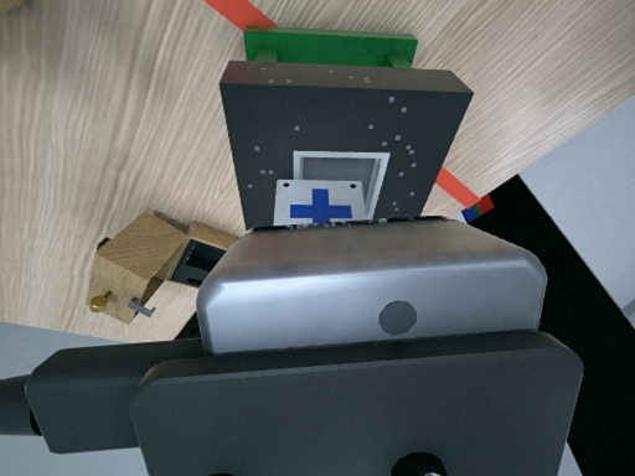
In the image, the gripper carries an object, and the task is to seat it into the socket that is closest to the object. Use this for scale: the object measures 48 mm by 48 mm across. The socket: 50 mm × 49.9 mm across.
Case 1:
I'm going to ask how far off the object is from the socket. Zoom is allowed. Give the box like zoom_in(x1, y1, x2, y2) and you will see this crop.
zoom_in(220, 60, 440, 280)
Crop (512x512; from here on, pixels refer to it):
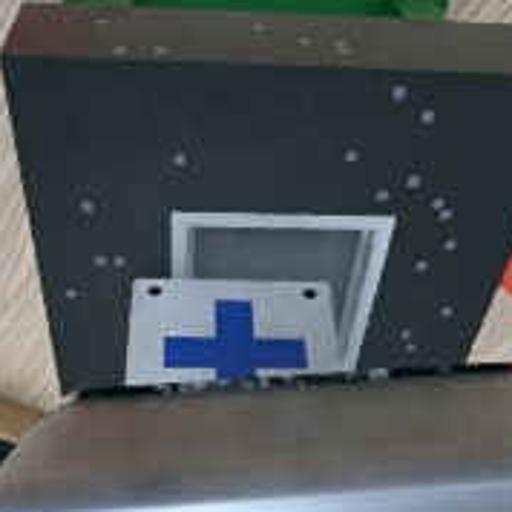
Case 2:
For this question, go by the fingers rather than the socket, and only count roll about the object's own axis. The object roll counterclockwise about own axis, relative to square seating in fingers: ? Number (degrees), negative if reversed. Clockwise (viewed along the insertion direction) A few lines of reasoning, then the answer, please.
Across its leading end, its midline runs from (139, 339) to (314, 341)
Square in the fingers, that would run from (139, 338) to (314, 342)
So it's rolled about 1° counterclockwise
Final answer: 1
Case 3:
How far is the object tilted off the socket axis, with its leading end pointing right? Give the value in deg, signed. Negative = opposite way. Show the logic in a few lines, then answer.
Leading end at (227, 340)
10 mm back along its center line: (228, 369)
If it were straight, that would be at (229, 365)
The difference has a component of 1.8 px left
At about 3.79 px/mm, that's 1.8 / 3.79 = 0.5 mm
Its tail end leans asin(0.5 / 10) = 3° that way, so its leading end points right
Final answer: 3
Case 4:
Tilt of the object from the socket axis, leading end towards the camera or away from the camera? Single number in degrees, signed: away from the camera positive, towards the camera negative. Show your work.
If it were straight, the object would be seen about 42° from end-on
It's seen about 50° from end-on
Its tail end leans 50 - 42 = 8° away from the camera, so its leading end points towards the camera
Final answer: -8
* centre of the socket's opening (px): (273, 304)
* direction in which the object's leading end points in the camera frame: [-0.02, -0.83, 0.56]
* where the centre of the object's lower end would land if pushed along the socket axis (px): (224, 306)
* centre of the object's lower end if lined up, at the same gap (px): (278, 338)
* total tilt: 8°
